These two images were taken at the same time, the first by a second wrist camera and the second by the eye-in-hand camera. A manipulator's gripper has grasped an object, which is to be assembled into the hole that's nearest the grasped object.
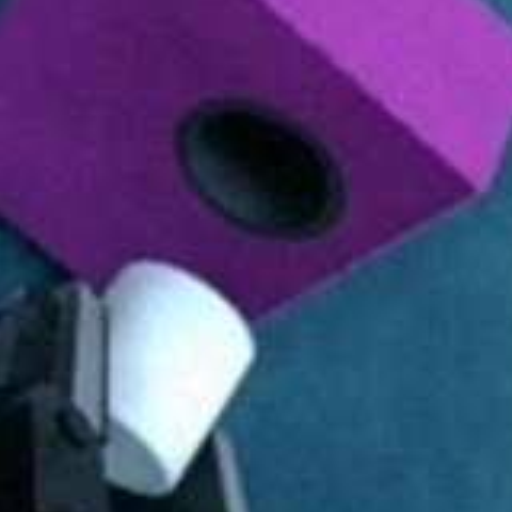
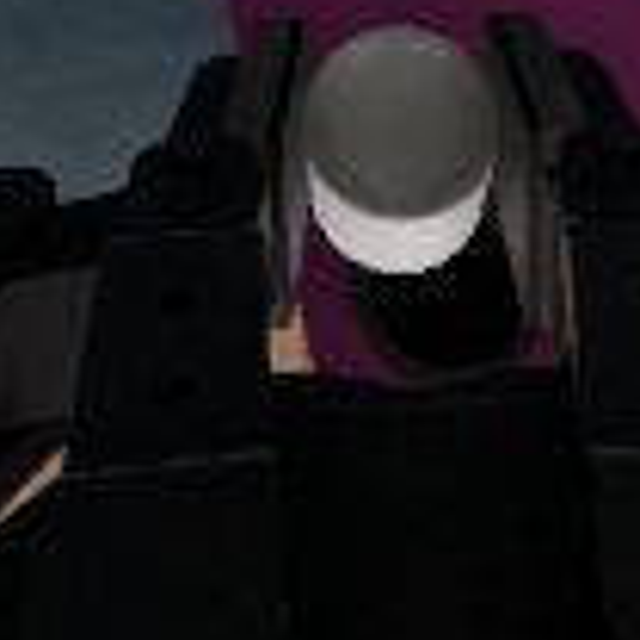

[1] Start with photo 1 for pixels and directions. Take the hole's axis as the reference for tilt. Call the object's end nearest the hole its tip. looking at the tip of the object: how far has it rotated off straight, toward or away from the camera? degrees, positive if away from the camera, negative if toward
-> -4°
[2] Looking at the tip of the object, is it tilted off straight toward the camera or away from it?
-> Toward
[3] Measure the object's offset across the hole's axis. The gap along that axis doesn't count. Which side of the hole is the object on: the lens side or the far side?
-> the far side
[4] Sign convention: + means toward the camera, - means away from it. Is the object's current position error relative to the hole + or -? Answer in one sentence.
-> The error is -.
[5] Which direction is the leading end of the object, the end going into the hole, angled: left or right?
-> right
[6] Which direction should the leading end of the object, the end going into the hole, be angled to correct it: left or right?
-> left
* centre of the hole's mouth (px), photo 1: [256, 173]
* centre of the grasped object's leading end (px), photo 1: [184, 317]
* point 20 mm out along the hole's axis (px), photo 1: [204, 256]
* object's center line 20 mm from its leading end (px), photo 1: [116, 416]
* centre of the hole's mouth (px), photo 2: [449, 276]
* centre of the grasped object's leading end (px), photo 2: [397, 179]
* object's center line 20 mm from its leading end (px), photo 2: [399, 131]
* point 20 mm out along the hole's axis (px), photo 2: [455, 255]
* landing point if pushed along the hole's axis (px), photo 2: [397, 212]
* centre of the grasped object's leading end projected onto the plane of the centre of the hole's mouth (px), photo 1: [244, 217]
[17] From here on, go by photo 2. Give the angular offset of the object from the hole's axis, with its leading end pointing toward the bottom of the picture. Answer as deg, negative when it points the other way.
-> 5
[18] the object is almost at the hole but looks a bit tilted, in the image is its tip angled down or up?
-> its tip is angled down.
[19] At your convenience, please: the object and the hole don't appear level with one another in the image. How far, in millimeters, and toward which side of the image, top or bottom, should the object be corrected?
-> Toward the bottom, 9.5 mm
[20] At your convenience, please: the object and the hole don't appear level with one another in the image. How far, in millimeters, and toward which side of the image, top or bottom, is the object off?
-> Toward the top, 9.5 mm
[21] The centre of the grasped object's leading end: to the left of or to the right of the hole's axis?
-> left
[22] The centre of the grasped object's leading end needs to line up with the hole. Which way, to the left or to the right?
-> right
